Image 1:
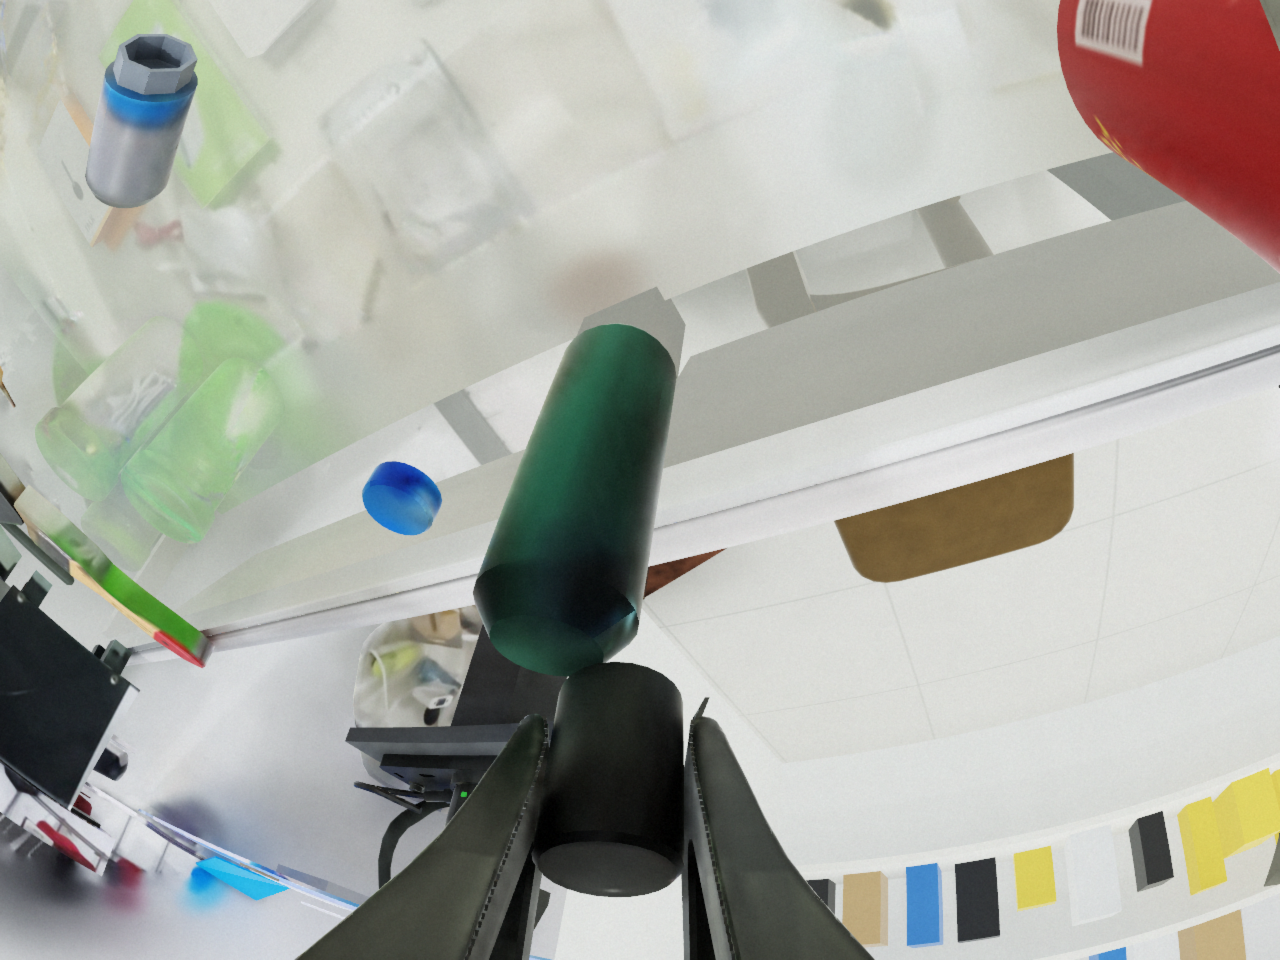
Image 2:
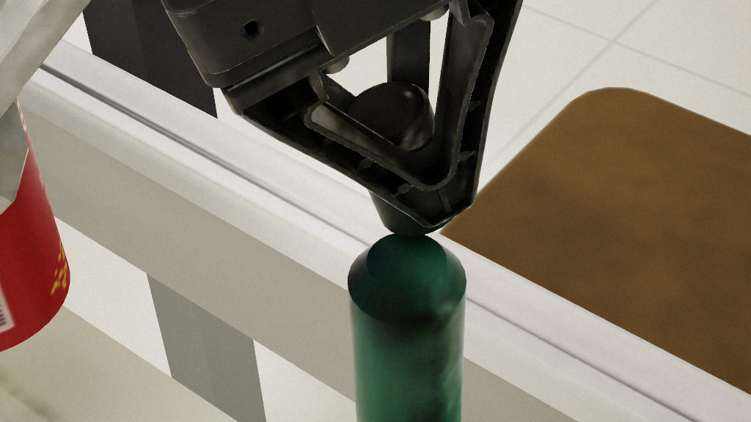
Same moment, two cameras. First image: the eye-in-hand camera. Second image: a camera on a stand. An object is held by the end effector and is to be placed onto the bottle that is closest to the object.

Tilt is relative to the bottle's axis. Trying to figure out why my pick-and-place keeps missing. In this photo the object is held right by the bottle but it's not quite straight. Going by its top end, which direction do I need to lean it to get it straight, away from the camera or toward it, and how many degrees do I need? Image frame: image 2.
Away from the camera, 1.7°
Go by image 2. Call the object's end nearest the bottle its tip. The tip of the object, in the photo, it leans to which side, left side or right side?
right
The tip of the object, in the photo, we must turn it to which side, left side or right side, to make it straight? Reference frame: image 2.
left
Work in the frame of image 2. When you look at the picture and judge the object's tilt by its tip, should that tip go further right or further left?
The tip should go further left.
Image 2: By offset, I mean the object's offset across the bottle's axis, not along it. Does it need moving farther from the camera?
No.
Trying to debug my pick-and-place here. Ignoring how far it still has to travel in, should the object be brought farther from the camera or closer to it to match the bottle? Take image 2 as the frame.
Closer
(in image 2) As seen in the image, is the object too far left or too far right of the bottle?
Too far right
